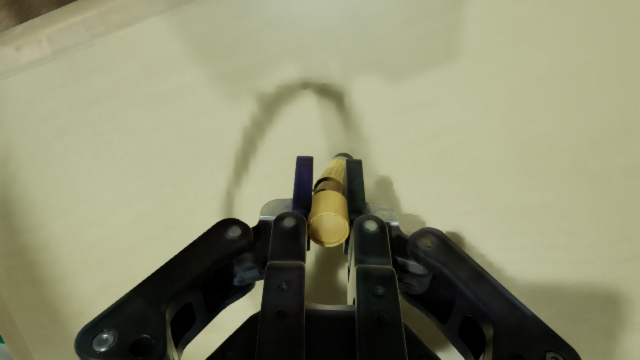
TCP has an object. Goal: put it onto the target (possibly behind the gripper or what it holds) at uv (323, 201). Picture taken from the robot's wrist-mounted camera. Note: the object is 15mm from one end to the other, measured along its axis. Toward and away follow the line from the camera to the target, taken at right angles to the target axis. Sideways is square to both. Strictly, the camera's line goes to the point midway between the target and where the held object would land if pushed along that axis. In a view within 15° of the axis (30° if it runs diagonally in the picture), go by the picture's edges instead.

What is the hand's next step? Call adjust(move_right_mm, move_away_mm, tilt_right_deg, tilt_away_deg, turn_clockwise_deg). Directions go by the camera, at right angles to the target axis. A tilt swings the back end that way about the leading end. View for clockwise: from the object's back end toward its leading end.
adjust(-2.5, 5.6, -14, -9, 0)
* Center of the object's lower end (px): x=328, y=206
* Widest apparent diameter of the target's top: 27 px
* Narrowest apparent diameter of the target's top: 25 px
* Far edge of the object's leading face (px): x=320, y=221
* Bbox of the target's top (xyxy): [310, 189, 337, 214]
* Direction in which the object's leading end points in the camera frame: [0.02, -0.50, 0.87]
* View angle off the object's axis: 34 degrees
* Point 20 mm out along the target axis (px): x=314, y=219
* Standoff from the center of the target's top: 16.3 mm
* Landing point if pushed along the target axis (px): x=334, y=193
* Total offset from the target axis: 6.2 mm
